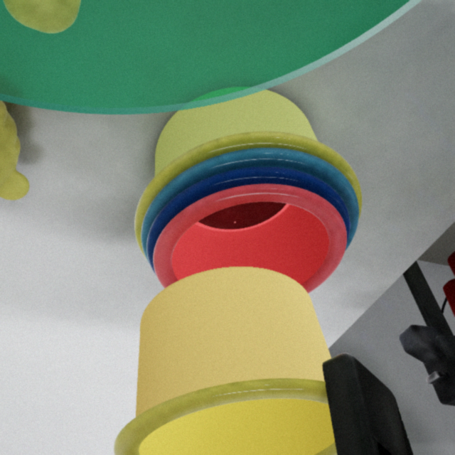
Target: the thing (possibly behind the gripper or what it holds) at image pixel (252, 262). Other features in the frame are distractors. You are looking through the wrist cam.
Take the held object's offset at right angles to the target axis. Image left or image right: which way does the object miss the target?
Image left
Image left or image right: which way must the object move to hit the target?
Image right
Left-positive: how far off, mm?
11.4 mm
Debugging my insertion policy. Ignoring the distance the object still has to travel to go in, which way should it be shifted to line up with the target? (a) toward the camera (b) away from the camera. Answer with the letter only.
b
